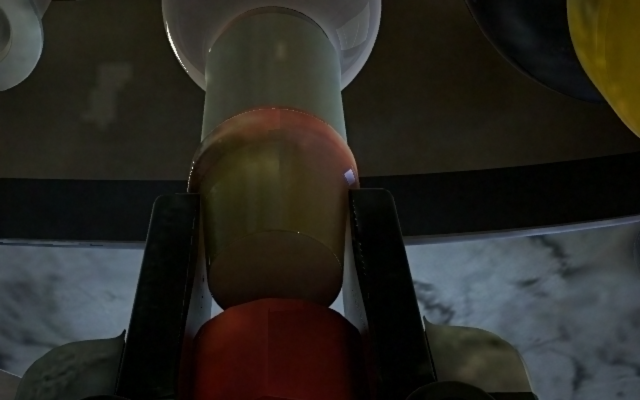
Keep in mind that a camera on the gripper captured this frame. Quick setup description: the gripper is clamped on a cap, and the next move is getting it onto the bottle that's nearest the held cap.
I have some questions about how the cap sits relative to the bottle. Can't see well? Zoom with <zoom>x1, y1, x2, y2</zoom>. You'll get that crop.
<zoom>120, 90, 430, 400</zoom>
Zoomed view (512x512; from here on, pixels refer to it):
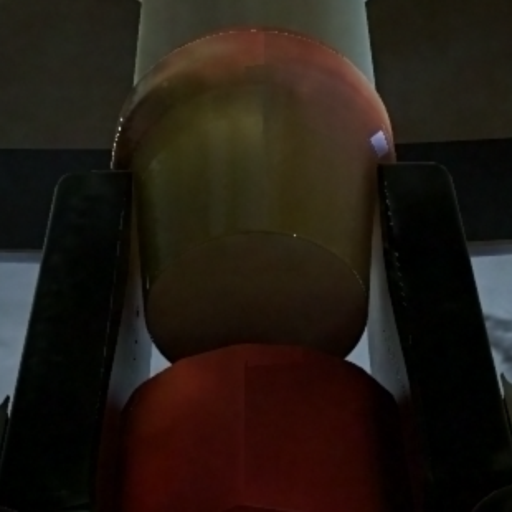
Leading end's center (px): (260, 446)
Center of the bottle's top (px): (257, 316)
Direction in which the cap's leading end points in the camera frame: [-0.06, -0.62, 0.78]
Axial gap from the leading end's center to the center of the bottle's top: 7.2 mm
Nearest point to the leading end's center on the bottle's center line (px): (257, 382)
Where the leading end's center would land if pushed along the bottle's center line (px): (259, 379)
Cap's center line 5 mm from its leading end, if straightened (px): (261, 497)
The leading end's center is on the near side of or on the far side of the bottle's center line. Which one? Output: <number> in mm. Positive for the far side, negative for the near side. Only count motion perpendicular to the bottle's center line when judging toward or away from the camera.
7.5
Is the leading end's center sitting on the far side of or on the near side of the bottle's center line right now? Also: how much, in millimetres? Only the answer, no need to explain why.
Far side, 7.5 mm
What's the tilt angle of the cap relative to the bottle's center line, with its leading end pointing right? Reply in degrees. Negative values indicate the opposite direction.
0
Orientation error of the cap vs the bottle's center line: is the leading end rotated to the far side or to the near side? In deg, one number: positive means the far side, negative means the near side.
0
